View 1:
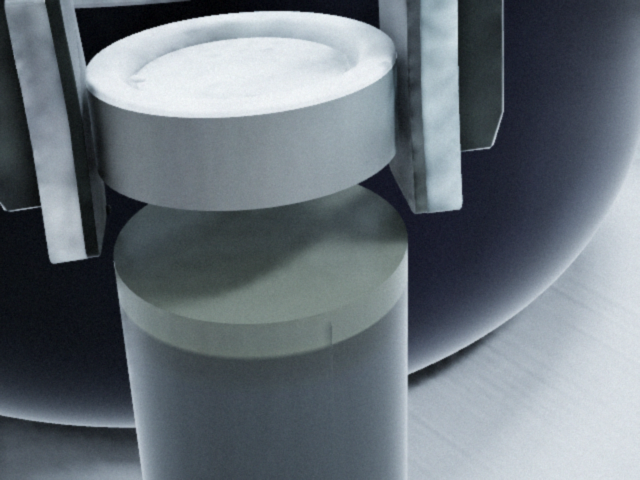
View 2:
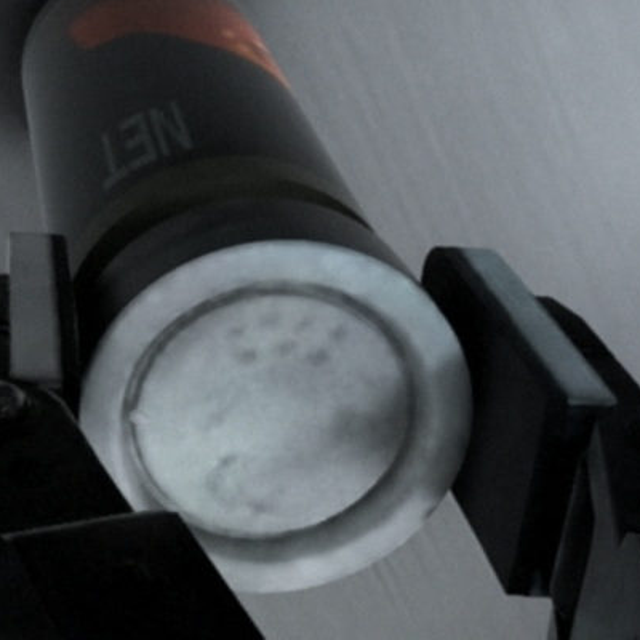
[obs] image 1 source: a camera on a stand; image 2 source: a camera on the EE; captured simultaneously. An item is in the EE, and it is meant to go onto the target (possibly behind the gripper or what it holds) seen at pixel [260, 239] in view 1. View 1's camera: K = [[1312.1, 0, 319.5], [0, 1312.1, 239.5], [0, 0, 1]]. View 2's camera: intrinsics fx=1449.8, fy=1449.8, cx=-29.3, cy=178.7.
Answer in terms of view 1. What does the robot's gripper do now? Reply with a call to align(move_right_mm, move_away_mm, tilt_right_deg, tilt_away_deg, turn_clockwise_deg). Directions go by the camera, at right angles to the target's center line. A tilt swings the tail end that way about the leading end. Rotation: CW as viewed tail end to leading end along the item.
align(0.7, -2.7, 1, -5, 0)
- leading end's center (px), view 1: (248, 147)
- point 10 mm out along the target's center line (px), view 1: (255, 175)
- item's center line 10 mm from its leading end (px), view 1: (241, 76)
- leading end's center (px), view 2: (249, 368)
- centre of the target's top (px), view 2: (231, 328)
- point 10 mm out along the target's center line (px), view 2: (246, 375)
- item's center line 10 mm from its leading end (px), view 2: (267, 414)
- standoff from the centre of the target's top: 12.9 mm
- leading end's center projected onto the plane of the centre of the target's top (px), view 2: (229, 308)
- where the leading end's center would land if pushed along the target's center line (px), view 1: (254, 230)
